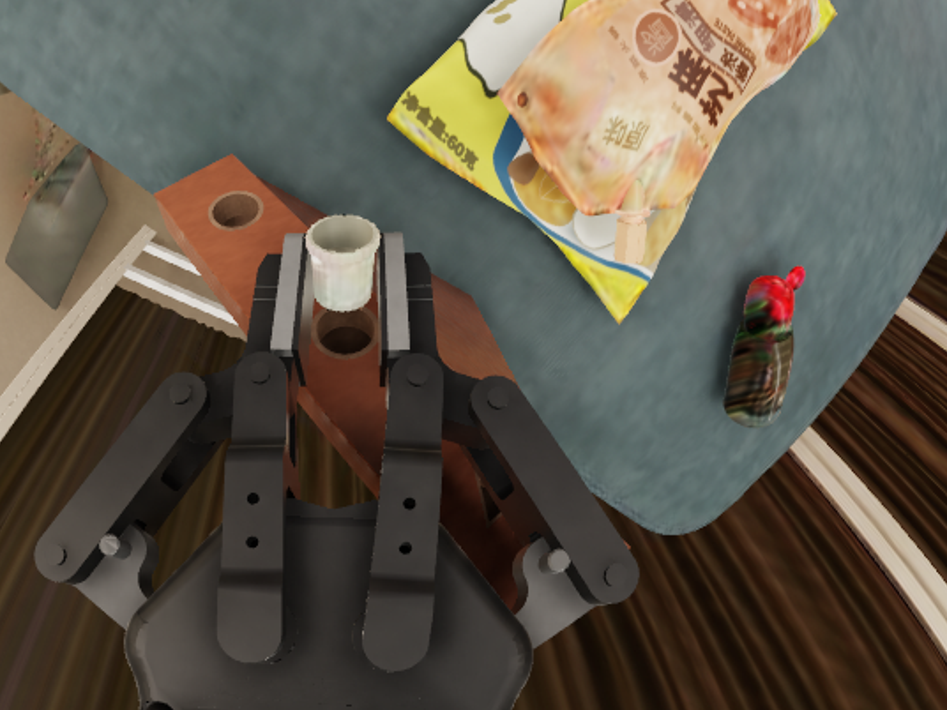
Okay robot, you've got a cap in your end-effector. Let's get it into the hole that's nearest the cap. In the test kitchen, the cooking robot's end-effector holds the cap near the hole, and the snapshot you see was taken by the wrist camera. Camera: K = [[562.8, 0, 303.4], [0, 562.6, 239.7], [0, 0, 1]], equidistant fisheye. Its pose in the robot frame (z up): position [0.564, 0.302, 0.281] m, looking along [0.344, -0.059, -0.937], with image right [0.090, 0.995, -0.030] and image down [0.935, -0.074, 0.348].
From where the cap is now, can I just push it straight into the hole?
Not yet. Tilt the cap's rear end 13 degrees to the near side, pivoting on its leading end. Then guide it straight in.
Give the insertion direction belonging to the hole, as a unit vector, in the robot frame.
[0.88, 0.00, -0.47]
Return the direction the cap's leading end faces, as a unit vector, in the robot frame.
[0.97, -0.02, -0.25]
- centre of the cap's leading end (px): [342, 296]
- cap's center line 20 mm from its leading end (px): [340, 239]
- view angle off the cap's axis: 49 degrees
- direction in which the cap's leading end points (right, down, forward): [0.07, 0.82, 0.57]
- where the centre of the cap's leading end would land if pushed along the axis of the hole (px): [344, 328]
